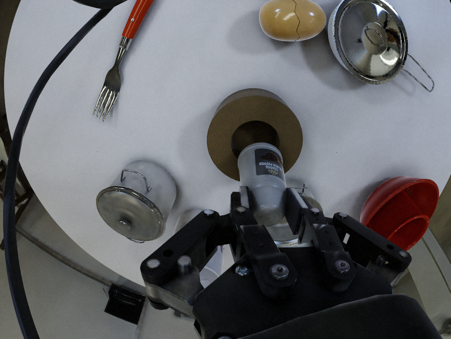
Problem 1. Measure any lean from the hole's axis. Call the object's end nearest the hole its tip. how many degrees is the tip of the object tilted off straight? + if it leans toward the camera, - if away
+7°

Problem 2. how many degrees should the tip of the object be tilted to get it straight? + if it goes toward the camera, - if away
-7°

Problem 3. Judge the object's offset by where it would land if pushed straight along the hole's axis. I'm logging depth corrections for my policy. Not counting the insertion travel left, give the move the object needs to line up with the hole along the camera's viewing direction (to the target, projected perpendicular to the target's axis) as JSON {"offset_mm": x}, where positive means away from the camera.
{"offset_mm": -16.9}

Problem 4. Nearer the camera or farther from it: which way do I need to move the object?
Nearer the camera.

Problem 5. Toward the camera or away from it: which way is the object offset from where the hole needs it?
Away

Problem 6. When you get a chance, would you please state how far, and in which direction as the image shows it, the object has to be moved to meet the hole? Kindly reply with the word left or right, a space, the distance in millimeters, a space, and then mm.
left 2.3 mm

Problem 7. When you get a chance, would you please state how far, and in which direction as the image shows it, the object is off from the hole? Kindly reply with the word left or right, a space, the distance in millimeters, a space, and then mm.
right 2.3 mm
